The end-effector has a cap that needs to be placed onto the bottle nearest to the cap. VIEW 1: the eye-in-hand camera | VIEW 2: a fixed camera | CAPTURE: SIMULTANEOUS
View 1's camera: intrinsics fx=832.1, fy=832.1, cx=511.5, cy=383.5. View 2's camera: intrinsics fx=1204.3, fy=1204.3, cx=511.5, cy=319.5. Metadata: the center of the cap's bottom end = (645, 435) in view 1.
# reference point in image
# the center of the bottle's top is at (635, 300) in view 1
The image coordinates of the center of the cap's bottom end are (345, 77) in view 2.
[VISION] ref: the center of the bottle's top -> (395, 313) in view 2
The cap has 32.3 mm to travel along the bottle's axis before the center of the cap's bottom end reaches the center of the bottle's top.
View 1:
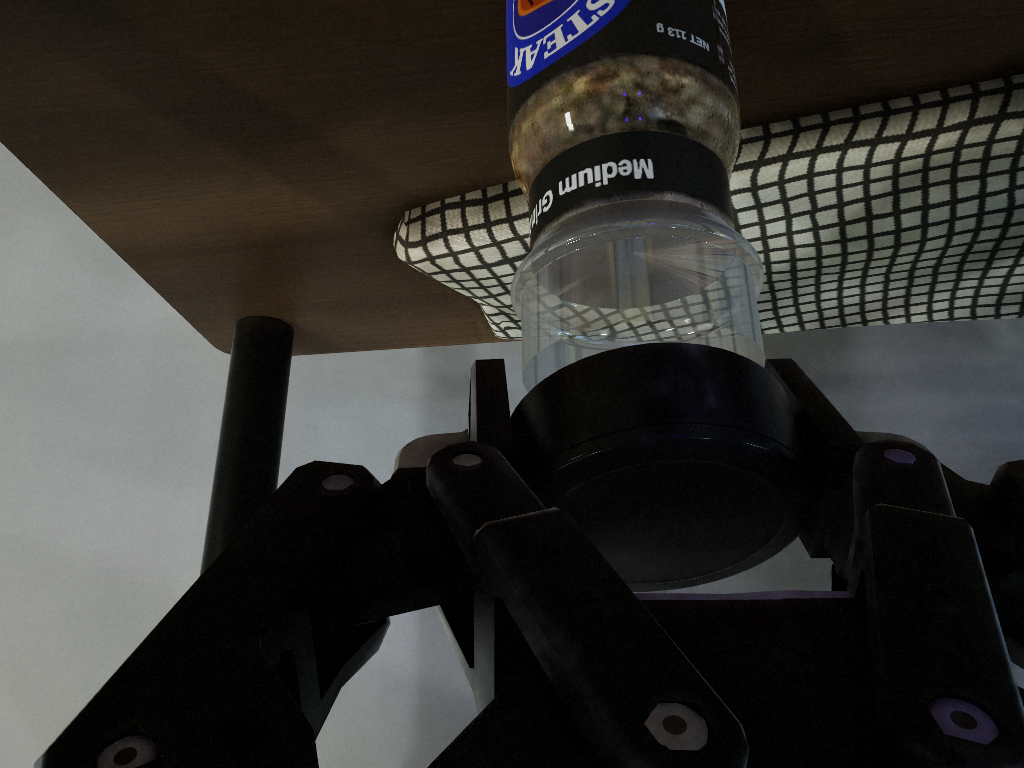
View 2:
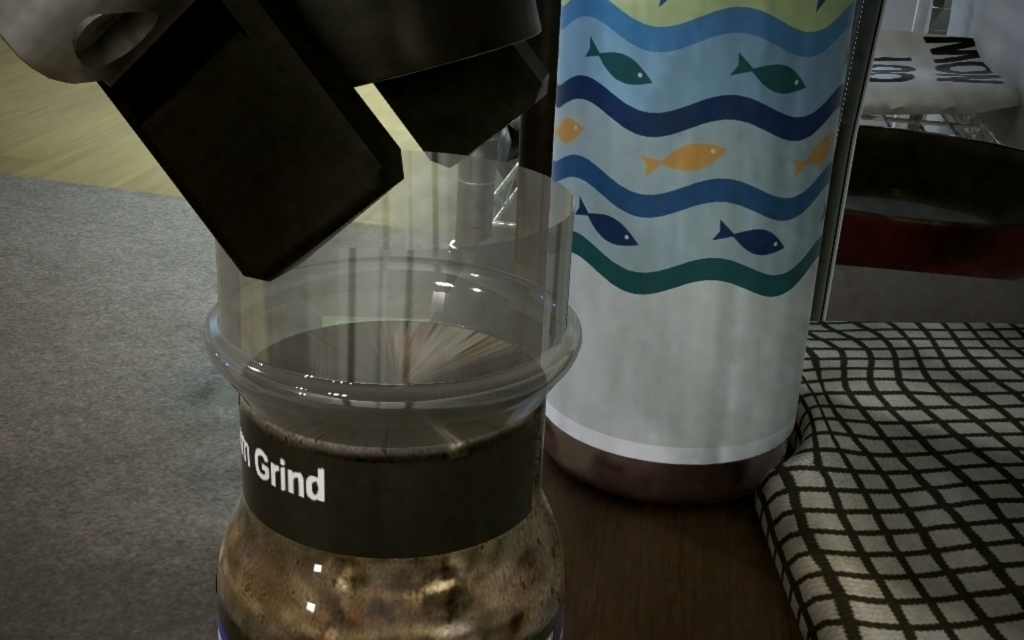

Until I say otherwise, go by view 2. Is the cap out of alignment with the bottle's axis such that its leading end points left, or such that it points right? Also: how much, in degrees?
right, 15°
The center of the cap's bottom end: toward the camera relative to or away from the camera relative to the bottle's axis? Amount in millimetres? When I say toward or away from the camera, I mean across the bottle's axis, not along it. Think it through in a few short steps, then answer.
View 2: leading end at (345, 77), bottle at (395, 313)
View 1: leading end at (645, 435), bottle at (635, 300)
Let g be the gap along the axis, d the offset away from view 2's camera, and s the offset to the right in view 2
s ≈ -6.7 mm
In view 2 it looks 30.5 mm out along the axis: 0.93 g + 0.37 d + 0.01 s = 30.5
In view 1 it looks -0.1 mm across the axis (right is positive): 0.98 d + 0.22 s = -0.1
Solving: g = 32.3 mm, d = 1.4 mm
Answer: away, 1.4 mm
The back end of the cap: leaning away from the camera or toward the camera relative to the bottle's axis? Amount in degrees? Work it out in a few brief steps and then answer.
If it were straight, the cap would be seen about 79° from end-on
It's seen about 87° from end-on
Its back end leans 87 - 79 = 8° away from the camera, so its leading end points toward the camera
Answer: away, 8°
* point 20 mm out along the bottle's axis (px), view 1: (642, 388)
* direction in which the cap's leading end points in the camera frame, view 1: [-0.03, -0.77, 0.64]
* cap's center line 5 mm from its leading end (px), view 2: (335, 38)
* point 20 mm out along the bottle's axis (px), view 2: (397, 173)
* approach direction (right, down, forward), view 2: [-0.05, 0.93, 0.37]
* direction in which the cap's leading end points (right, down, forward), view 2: [0.22, 0.94, 0.27]
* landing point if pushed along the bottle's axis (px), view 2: (347, 309)
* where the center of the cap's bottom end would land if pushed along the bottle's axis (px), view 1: (633, 283)
